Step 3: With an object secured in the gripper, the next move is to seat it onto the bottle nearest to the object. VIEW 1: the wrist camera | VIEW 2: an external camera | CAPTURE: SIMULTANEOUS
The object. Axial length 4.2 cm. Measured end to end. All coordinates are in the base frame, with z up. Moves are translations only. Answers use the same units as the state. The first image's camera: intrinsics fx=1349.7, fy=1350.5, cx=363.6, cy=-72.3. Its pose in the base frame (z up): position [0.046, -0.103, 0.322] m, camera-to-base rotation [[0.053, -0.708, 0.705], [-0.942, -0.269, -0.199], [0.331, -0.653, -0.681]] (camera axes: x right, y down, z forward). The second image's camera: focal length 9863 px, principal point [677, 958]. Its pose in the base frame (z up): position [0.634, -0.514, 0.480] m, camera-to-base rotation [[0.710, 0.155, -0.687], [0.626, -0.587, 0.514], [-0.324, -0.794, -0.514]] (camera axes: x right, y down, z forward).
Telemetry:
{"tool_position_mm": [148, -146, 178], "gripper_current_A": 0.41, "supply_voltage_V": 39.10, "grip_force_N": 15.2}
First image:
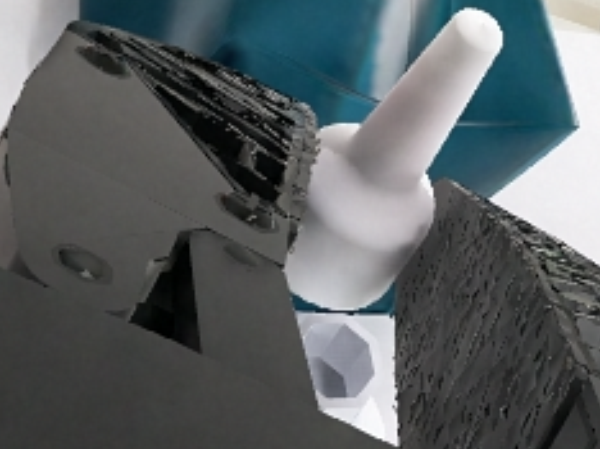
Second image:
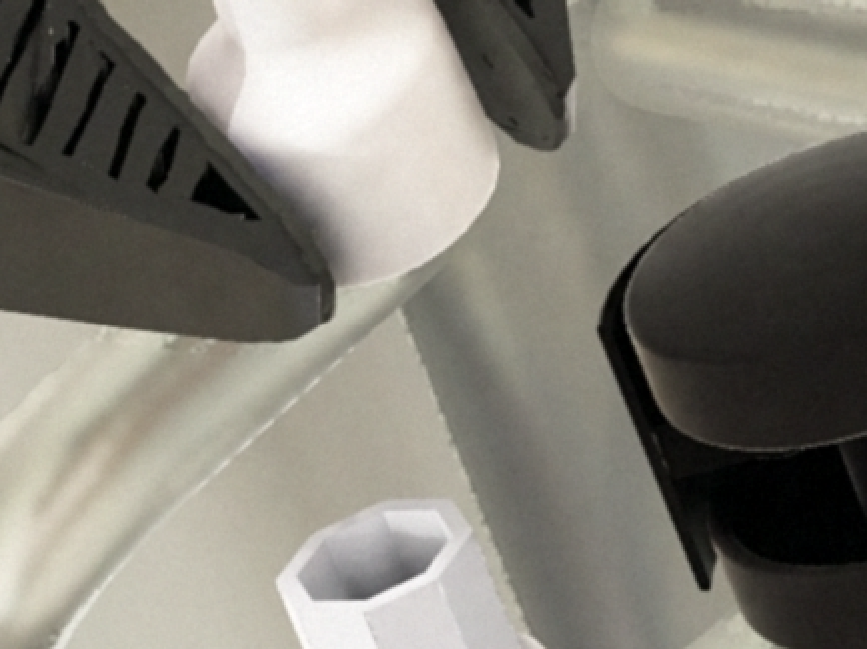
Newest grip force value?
15.2 N
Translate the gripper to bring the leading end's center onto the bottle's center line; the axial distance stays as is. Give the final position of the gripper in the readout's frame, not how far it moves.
[146, -156, 178]
